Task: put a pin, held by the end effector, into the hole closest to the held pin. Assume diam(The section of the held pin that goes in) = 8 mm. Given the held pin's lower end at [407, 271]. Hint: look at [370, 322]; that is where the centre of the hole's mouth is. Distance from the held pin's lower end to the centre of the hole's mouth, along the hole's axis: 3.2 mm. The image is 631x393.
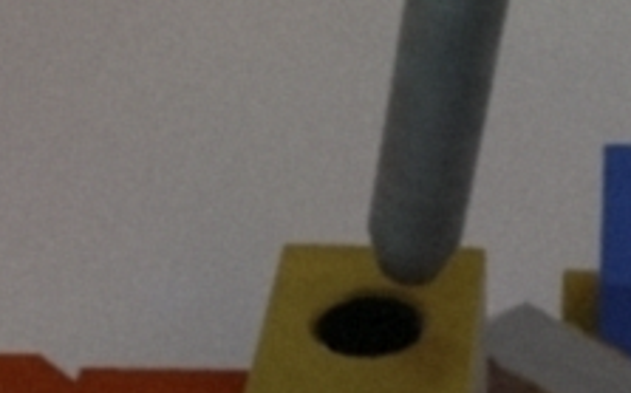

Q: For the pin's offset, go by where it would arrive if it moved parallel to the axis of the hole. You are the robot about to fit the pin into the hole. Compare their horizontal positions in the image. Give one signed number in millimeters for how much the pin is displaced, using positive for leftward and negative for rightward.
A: -3.4 mm
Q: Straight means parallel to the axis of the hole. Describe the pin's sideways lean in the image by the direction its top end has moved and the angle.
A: Right, 11°
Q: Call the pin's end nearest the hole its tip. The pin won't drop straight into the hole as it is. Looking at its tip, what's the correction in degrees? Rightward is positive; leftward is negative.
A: +11°
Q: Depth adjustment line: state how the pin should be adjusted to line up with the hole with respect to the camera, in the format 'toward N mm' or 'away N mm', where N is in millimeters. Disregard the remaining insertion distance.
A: toward 2.6 mm
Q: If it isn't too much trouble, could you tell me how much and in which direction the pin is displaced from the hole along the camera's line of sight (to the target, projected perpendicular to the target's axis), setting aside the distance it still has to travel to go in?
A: 2.6 mm away from the camera
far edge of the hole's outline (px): [369, 292]
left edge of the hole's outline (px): [317, 326]
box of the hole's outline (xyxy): [318, 293, 423, 353]
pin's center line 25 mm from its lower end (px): [455, 4]
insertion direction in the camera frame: [0.01, 0.83, 0.56]
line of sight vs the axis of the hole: 55°
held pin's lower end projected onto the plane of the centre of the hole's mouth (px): [409, 302]
